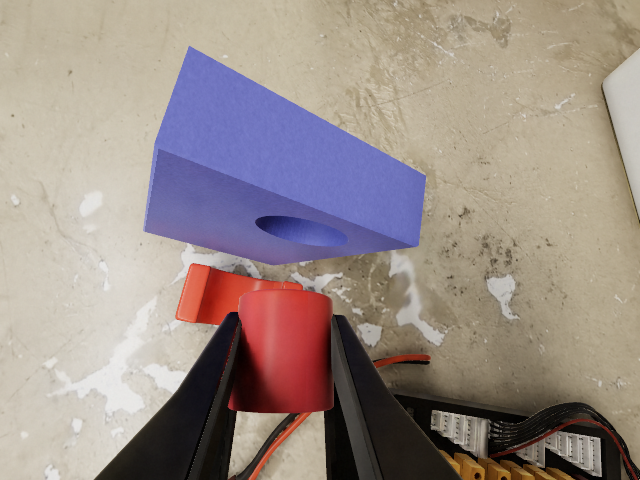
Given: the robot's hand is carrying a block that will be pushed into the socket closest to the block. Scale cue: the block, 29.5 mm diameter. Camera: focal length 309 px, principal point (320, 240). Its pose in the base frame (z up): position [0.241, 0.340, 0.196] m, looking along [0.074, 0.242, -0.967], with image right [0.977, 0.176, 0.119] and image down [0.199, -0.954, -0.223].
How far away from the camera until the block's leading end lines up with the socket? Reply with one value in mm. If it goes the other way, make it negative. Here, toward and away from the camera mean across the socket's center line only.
0
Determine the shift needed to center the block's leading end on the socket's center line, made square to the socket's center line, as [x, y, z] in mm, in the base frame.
[0.4, 0.0, 0.2]
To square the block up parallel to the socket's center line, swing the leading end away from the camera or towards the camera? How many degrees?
Towards, 10.1°
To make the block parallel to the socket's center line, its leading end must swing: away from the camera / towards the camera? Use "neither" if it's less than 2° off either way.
Towards
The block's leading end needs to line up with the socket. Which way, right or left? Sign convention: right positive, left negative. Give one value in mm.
0
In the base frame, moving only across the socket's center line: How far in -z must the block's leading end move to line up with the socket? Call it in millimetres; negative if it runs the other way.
0
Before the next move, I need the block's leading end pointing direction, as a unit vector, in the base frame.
[-0.15, 0.97, -0.17]
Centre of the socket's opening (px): (302, 232)
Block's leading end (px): (286, 299)
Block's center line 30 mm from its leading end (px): (281, 405)
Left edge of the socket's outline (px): (255, 223)
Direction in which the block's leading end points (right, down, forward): [0.01, -0.92, 0.39]
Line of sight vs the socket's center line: 75.3°
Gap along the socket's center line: 22 mm
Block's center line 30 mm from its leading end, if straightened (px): (265, 401)
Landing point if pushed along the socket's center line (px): (300, 232)
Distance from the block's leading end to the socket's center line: 1 mm
